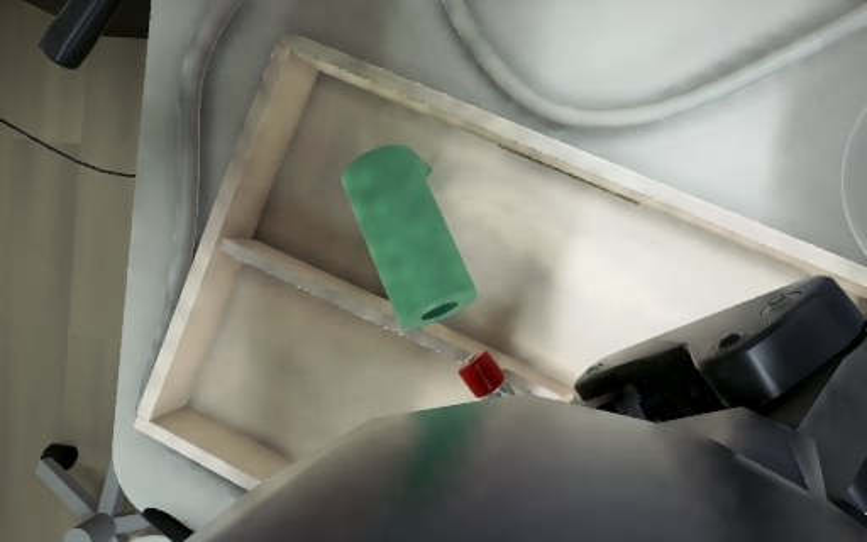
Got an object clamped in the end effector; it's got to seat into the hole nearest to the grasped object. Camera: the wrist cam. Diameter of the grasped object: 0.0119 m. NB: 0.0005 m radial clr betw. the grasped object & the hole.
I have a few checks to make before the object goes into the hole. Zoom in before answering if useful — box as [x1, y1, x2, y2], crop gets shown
[360, 250, 530, 420]
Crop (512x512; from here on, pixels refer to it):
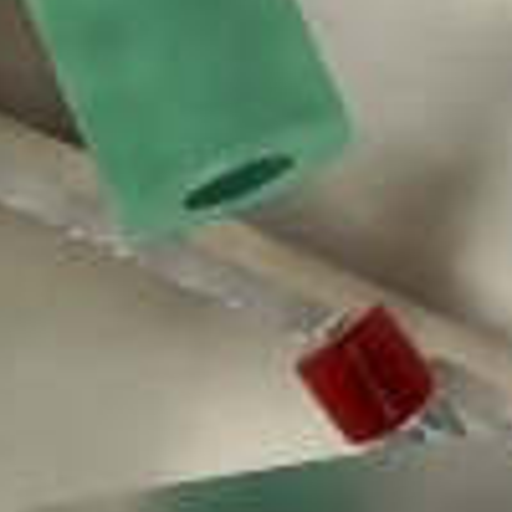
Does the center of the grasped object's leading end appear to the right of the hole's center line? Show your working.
Leading end at [329, 324], hole at [239, 182]
Gap along the axis ≈ 17.6 mm
Pushed straight in, it lands at [263, 173]
Its miss has a component of 26.0 px to the right
Scale that way ≈ 9.27 px/mm
Offset = 26.0 / 9.27 = 2.8 mm
Final answer: yes
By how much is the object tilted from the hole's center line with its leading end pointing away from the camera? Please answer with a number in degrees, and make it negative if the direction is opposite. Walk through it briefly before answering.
If it were straight, the object would be seen about 83° from end-on
It's seen about 100° from end-on
Its back end leans 100 - 83 = 17° further from the camera, so its leading end points nearer to the camera
Final answer: -17
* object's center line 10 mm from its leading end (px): [386, 400]
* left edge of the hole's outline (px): [183, 207]
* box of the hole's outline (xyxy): [183, 155, 295, 209]
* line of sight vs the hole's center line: 77°
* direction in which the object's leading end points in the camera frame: [-0.60, -0.80, 0.00]
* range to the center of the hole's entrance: 17.2 cm
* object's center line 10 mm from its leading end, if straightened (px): [368, 413]
